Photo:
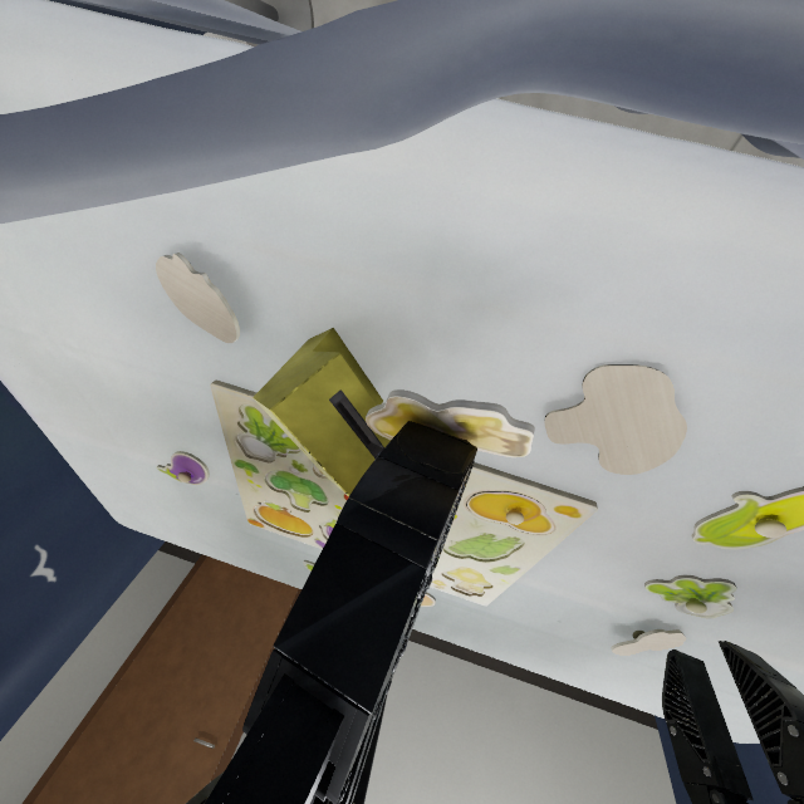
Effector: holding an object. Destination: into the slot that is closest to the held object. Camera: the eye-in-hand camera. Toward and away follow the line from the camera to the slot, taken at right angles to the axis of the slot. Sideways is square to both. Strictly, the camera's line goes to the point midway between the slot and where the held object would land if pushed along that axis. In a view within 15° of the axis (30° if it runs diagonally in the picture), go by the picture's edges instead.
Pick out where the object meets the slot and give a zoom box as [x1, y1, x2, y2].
[220, 300, 580, 660]
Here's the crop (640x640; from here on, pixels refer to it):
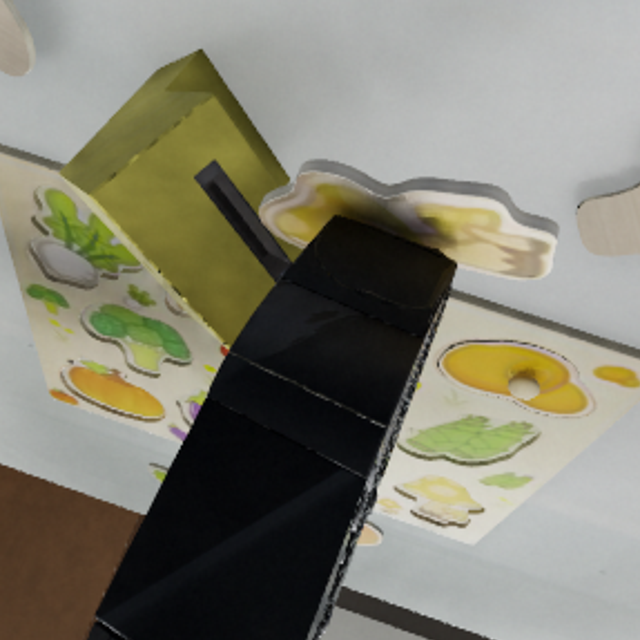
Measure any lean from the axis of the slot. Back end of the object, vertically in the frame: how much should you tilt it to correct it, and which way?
16.3°, down
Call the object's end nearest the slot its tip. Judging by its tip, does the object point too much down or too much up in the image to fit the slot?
down
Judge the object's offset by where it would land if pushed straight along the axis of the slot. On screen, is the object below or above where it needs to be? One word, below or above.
above
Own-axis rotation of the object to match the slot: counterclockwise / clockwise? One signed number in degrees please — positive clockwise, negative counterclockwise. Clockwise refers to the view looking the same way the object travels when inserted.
17.2
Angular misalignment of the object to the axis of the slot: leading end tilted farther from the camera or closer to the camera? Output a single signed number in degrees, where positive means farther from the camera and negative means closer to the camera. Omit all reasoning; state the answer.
-9.9
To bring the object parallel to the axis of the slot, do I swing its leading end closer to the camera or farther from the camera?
Farther
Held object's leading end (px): (275, 228)
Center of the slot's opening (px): (249, 227)
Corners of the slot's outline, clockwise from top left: (203, 186), (221, 170), (290, 263), (275, 278)
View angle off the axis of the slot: 29.9°
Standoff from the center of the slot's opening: 13.5 mm
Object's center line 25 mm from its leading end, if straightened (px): (333, 254)
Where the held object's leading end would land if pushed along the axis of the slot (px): (250, 218)
